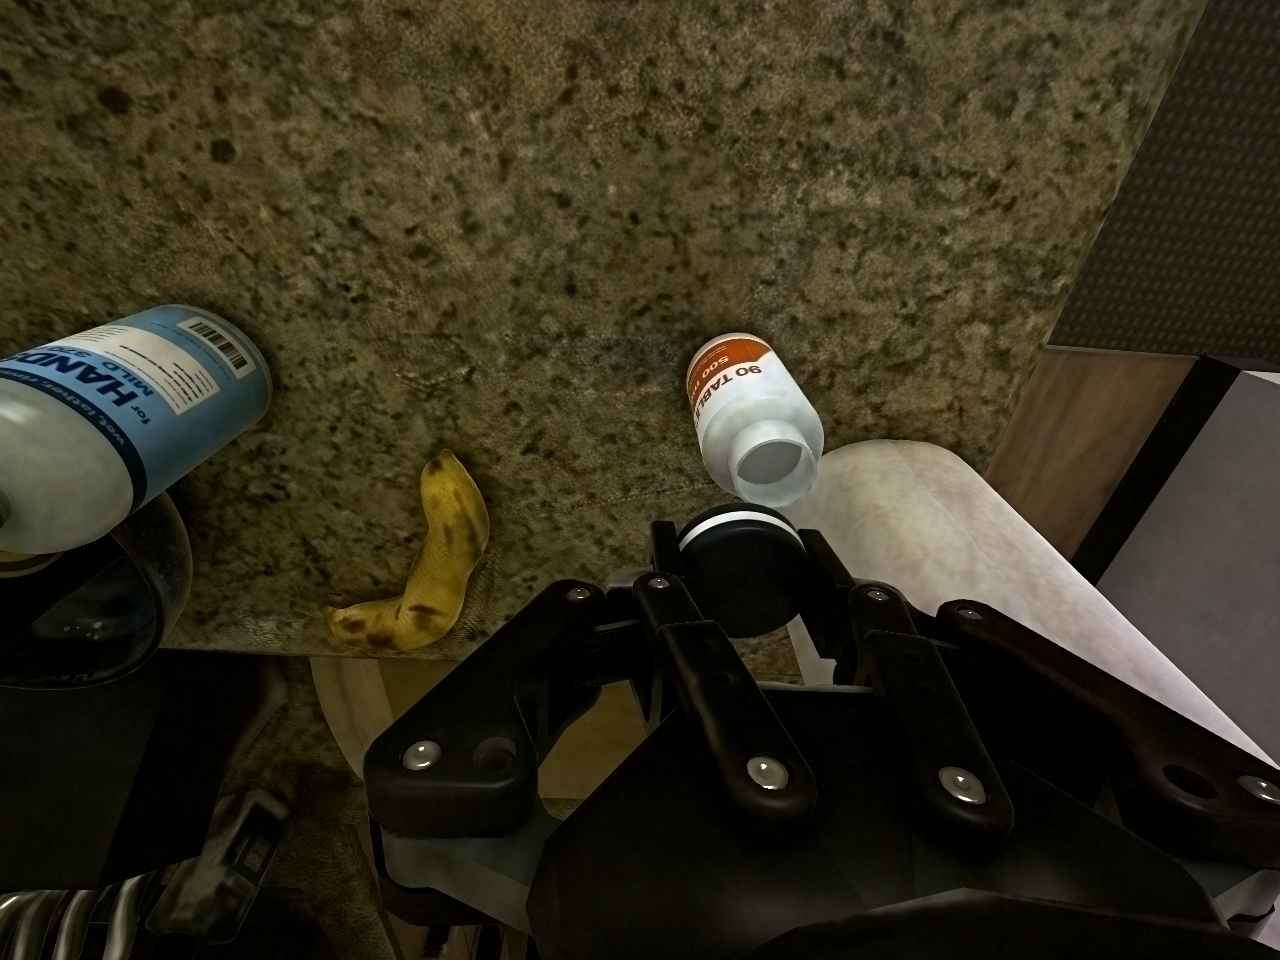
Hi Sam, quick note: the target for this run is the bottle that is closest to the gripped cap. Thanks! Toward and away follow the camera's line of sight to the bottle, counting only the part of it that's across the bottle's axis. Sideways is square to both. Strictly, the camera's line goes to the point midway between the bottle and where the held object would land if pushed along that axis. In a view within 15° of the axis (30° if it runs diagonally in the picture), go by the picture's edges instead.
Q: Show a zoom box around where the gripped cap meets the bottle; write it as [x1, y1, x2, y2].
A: [540, 320, 930, 710]
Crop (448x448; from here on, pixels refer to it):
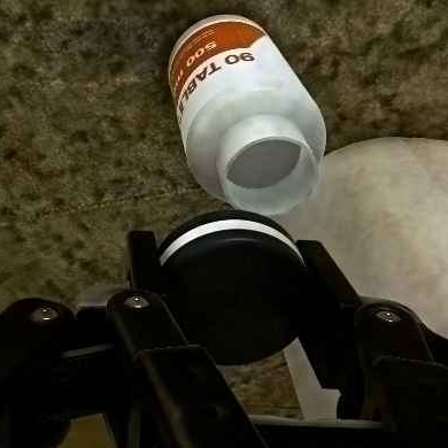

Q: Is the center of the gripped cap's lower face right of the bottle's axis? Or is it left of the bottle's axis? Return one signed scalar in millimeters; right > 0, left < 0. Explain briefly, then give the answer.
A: Leading end at [225, 273], bottle at [270, 178]
Gap along the axis ≈ 47.9 mm
Pushed straight on, it lands at [201, 180]
Its miss has a component of 65.6 px left
Scale that way ≈ 3.07 px/mm
Offset = 65.6 / 3.07 = 21.4 mm
Answer: -21.4

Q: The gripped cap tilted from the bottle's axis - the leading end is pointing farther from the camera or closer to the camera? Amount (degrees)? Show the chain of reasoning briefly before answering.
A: Leading end at [225, 273]
10 mm back along its center line: [231, 296]
If it were straight, that would be at [231, 299]
The difference has a component of 2.2 px closer to the camera
At about 2.99 px/mm, that's 2.2 / 2.99 = 0.7 mm
Its rear end leans asin(0.7 / 10) = 4° that way, so its leading end points farther from the camera
Answer: Farther, 4 deg

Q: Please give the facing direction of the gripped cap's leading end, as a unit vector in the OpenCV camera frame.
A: [0.01, -0.46, 0.89]

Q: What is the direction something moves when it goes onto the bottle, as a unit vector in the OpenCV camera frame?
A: [-0.01, -0.52, 0.85]
